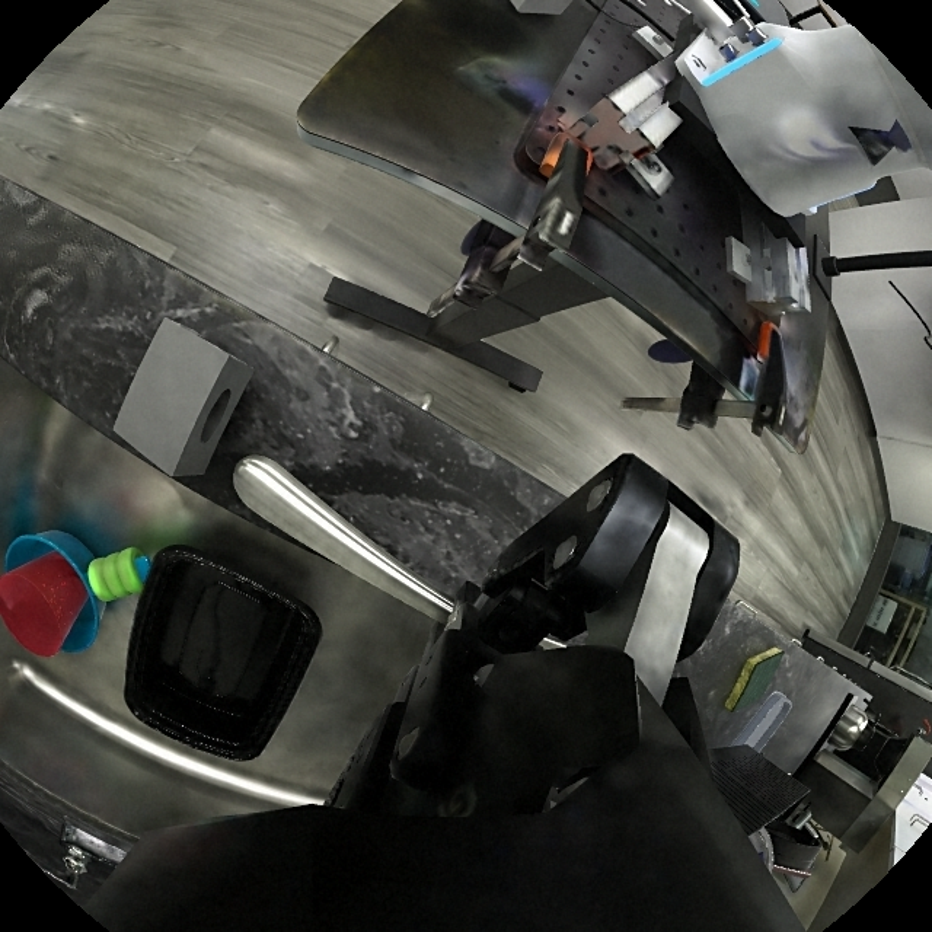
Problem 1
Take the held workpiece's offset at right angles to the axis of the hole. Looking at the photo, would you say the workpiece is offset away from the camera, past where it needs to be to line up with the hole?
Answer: Yes
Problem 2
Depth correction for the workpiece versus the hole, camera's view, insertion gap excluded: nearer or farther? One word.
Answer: nearer
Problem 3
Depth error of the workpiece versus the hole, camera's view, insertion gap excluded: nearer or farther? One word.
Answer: farther
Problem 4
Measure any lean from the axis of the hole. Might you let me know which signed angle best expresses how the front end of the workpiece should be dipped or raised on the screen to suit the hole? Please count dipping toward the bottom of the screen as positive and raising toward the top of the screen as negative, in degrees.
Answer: +5°
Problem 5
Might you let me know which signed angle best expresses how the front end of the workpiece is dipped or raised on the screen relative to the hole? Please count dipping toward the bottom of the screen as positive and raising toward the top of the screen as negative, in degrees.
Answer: -5°
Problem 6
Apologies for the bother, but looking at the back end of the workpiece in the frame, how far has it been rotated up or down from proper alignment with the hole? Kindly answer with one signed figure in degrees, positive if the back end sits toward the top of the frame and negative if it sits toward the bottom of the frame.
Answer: -5°
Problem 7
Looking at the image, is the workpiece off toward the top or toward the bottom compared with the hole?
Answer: It's off toward the bottom of the image.
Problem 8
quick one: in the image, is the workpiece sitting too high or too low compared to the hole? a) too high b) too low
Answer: b
